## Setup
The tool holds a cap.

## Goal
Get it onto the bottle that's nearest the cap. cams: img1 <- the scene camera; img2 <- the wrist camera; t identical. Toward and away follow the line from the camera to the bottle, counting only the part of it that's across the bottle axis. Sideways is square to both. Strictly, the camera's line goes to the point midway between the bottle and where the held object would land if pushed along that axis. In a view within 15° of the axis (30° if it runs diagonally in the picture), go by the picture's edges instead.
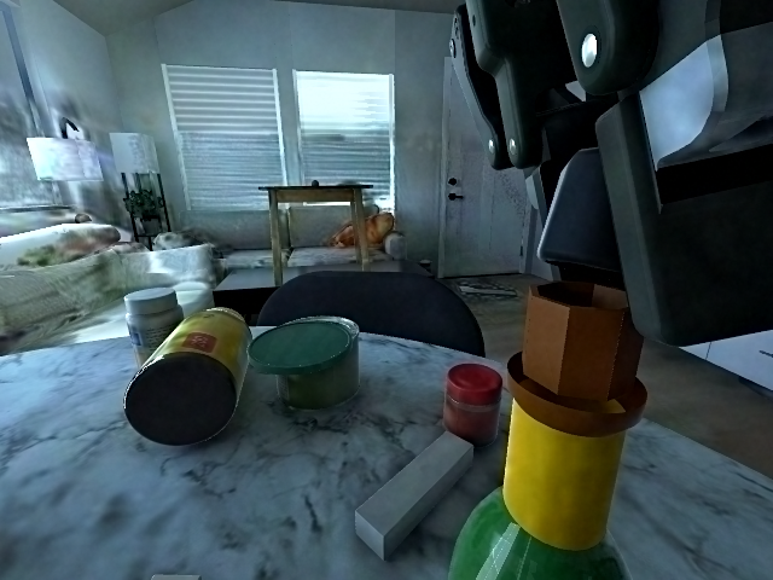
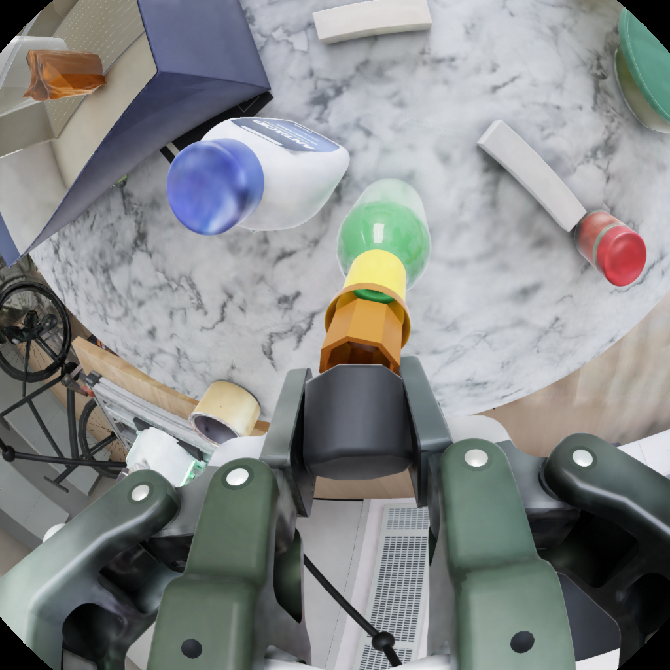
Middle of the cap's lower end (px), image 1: [603, 274]
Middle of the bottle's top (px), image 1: [584, 293]
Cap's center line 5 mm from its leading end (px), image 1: [611, 250]
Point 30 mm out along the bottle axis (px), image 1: [609, 135]
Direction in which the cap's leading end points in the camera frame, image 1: [-0.25, 0.96, 0.11]
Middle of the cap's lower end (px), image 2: [355, 388]
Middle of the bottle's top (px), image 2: [357, 369]
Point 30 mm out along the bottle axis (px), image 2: [333, 472]
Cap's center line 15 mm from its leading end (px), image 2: [358, 443]
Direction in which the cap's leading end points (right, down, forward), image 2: [-0.02, -0.77, 0.64]
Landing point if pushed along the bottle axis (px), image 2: [357, 377]
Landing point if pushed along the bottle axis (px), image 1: [600, 294]
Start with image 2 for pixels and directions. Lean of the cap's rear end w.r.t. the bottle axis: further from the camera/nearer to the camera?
Further
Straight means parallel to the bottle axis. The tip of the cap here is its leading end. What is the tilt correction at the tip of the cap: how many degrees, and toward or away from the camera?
11° away from the camera
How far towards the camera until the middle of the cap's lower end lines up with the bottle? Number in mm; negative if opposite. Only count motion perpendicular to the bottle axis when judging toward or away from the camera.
+2.9
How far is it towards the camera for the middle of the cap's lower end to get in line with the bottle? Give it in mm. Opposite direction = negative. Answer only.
+2.9
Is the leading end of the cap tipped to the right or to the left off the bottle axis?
Left
